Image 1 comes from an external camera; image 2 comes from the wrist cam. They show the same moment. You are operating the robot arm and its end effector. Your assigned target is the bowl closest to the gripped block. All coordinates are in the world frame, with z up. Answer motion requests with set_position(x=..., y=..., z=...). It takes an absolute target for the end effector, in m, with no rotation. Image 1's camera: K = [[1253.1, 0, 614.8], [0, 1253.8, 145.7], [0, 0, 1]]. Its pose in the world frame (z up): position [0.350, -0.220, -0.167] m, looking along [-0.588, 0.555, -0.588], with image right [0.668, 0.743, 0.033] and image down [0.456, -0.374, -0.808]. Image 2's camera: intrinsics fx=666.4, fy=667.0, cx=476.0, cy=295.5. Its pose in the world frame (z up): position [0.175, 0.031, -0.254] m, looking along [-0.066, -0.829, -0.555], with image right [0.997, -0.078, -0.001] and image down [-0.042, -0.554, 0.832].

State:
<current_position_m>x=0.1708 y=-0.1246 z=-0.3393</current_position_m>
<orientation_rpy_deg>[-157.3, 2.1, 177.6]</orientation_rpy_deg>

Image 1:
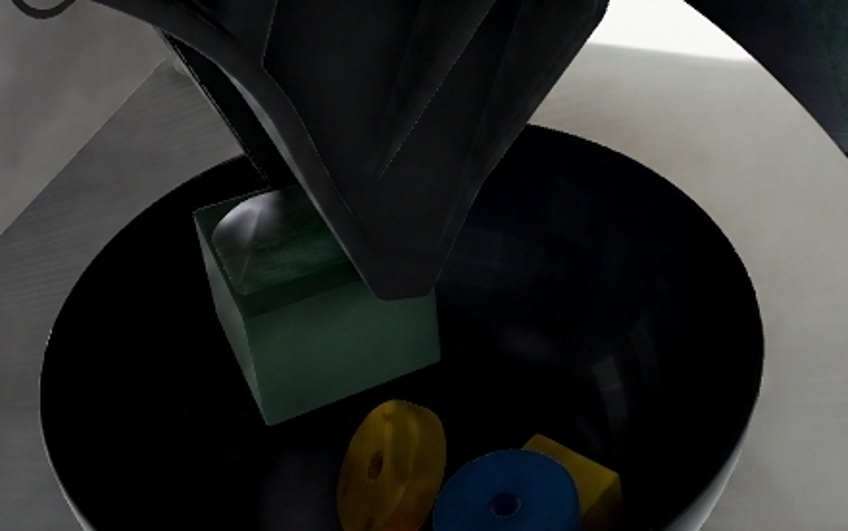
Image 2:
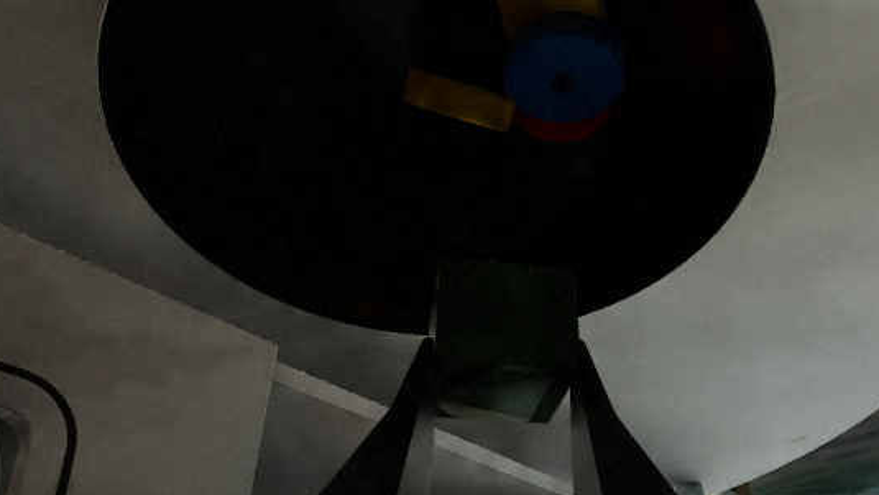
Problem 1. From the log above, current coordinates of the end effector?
x=0.1708 y=-0.1246 z=-0.3393
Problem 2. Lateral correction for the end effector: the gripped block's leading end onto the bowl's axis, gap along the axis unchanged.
set_position(x=0.1577, y=-0.0947, z=-0.3393)
